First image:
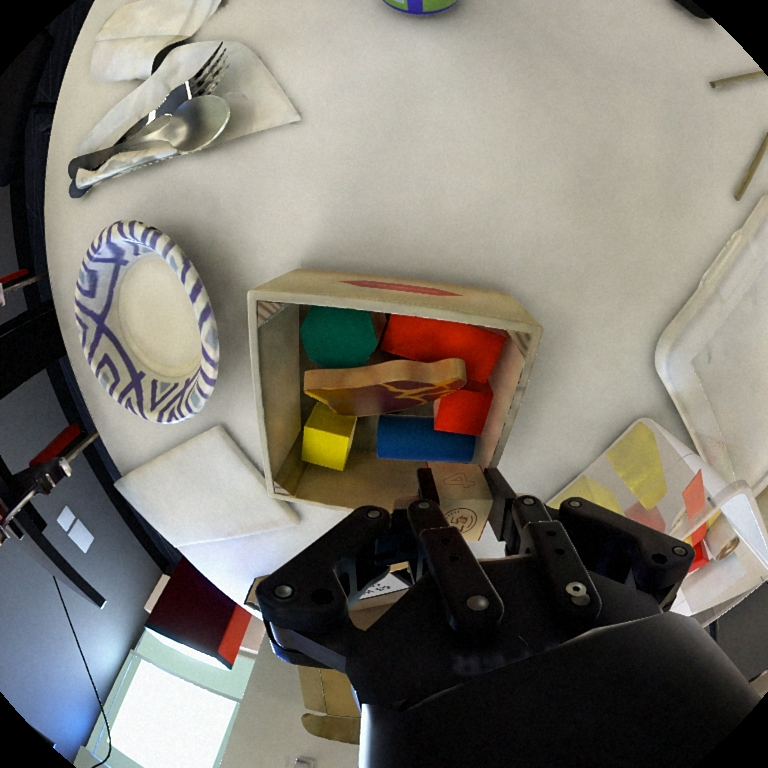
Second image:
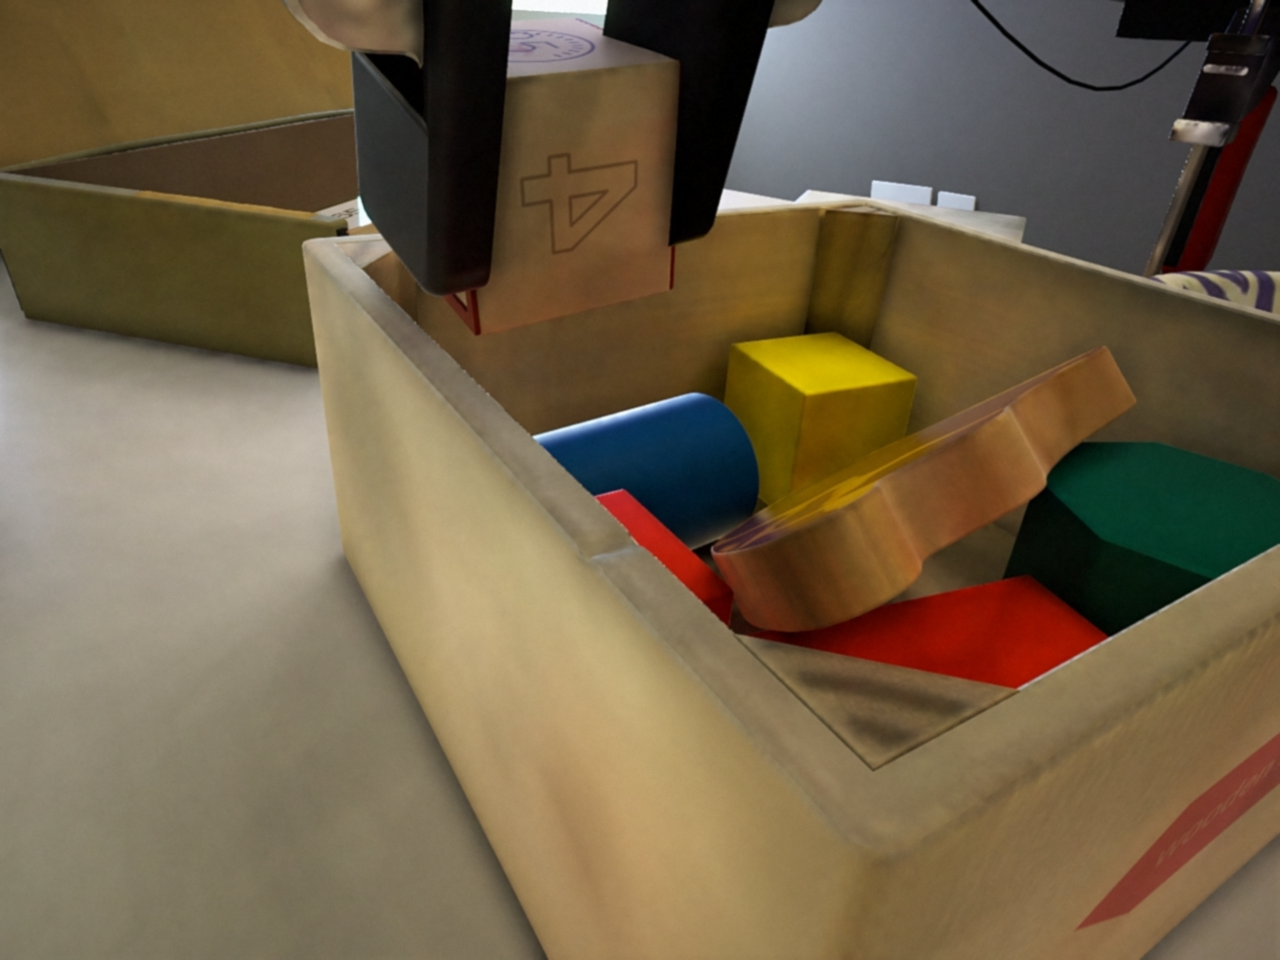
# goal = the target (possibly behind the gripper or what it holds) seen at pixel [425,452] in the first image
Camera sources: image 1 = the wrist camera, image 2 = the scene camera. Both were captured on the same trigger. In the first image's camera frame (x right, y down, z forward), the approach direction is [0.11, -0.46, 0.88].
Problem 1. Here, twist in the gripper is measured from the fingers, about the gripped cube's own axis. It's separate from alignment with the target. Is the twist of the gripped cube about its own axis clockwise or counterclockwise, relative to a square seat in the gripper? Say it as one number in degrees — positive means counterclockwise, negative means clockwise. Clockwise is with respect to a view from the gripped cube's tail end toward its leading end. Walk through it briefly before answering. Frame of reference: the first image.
Across its leading end, its midline runs from (421, 482) to (473, 485)
Square in the fingers, that would run from (420, 484) to (474, 482)
So it's rolled about 7° clockwise
Answer: -7
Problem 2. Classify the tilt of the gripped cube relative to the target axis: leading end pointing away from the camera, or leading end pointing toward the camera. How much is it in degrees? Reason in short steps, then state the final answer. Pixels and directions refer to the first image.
Leading end at (447, 484)
20 mm back along its center line: (454, 508)
If it were straight, that would be at (448, 511)
The difference has a component of 2.6 px toward the camera
At about 1.31 px/mm, that's 2.6 / 1.31 = 2.0 mm
Its tail end leans asin(2.0 / 20) = 6° that way, so its leading end points away from the camera
Answer: Away, 6 degrees
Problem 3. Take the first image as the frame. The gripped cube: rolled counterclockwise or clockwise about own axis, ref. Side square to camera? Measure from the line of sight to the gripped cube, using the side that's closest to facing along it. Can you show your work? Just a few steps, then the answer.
Across its leading end, its midline runs from (421, 482) to (473, 485)
Square to the camera, that would run from (421, 490) to (473, 476)
So it's rolled about 24° clockwise
Answer: Clockwise
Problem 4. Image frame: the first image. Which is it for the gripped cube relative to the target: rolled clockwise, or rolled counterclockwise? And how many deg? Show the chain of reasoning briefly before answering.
Across its leading end, its midline runs from (421, 482) to (473, 485)
Matched to the target, that would run from (420, 484) to (474, 482)
So it's rolled about 7° clockwise
Answer: Clockwise, 7 degrees
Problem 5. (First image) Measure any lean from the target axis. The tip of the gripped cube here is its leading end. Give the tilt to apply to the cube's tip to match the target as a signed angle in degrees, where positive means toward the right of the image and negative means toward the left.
+7°
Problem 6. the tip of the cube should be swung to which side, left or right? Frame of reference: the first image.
right
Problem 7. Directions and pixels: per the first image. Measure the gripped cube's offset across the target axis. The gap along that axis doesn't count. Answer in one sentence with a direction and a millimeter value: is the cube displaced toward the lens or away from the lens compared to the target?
It is displaced 2.4 mm toward the lens.
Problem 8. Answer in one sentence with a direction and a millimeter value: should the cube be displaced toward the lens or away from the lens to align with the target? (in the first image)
It should be displaced 2.4 mm away from the lens.
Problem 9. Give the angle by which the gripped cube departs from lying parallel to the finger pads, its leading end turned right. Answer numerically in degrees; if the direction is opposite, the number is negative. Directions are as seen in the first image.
-1
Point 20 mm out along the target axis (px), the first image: (424, 474)
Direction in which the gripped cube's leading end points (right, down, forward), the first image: [0.00, -0.36, 0.93]
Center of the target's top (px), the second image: (586, 433)
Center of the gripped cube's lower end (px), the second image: (535, 272)
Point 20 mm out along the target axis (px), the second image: (590, 322)
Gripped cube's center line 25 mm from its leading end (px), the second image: (527, 85)
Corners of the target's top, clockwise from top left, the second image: (405, 464), (697, 387), (736, 408), (437, 495)
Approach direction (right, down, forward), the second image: [-0.06, 0.87, 0.49]
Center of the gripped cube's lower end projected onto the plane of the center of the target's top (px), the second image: (535, 459)
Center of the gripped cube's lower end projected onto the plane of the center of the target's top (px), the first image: (445, 449)
